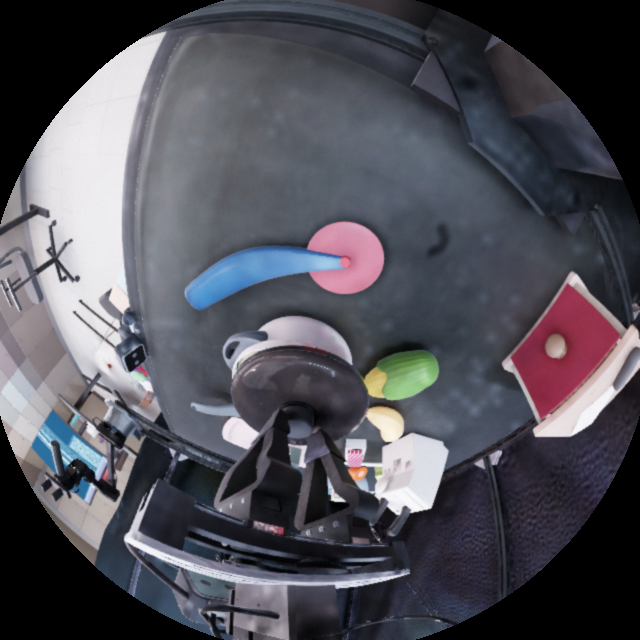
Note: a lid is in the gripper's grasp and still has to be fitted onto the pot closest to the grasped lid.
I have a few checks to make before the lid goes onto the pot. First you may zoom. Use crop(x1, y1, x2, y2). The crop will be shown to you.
crop(200, 280, 460, 540)
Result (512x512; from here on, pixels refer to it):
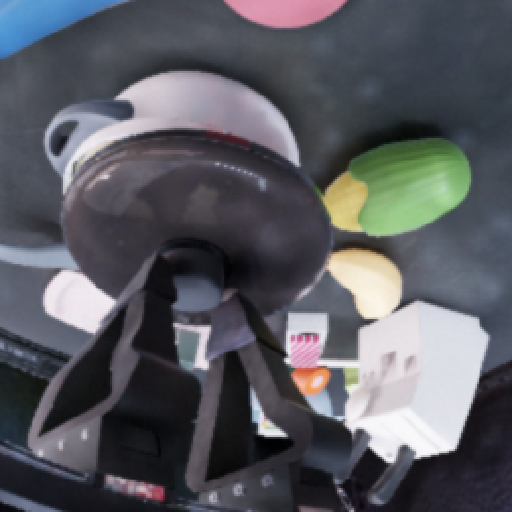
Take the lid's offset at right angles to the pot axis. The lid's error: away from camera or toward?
Toward the camera.
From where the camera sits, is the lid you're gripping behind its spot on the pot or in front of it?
In front
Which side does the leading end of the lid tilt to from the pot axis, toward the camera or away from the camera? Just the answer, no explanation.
away
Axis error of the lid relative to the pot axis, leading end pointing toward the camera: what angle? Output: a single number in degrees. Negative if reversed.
-10
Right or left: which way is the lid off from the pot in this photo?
It's off to the right.
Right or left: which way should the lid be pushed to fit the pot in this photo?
It should be pushed to the left.
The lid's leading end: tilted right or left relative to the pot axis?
left
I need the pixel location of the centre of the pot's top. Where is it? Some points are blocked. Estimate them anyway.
[180, 225]
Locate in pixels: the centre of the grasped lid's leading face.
[195, 239]
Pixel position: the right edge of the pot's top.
[301, 250]
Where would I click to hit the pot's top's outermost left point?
[62, 192]
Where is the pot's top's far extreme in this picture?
[169, 279]
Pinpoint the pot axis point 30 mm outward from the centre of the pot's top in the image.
[166, 280]
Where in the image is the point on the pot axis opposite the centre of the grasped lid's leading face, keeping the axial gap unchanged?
[173, 251]
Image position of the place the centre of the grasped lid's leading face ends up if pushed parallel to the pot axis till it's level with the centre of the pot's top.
[201, 212]
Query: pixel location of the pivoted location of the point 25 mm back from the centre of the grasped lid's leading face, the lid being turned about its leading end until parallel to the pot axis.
[184, 290]
